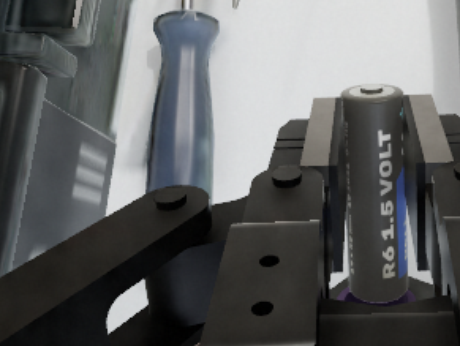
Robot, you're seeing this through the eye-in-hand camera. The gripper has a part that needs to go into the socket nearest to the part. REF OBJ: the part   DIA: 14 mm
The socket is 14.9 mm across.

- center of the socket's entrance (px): (376, 301)
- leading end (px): (378, 288)
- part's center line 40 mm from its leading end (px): (373, 127)
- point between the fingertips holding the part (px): (374, 148)
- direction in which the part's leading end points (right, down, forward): [0.04, 0.97, 0.23]
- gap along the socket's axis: 1.0 mm
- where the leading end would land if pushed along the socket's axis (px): (378, 292)
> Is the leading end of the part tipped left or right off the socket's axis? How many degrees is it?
0 degrees
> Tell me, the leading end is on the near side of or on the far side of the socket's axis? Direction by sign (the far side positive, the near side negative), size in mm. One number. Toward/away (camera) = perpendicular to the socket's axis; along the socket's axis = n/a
3.9
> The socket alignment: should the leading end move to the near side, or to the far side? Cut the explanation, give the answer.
near side
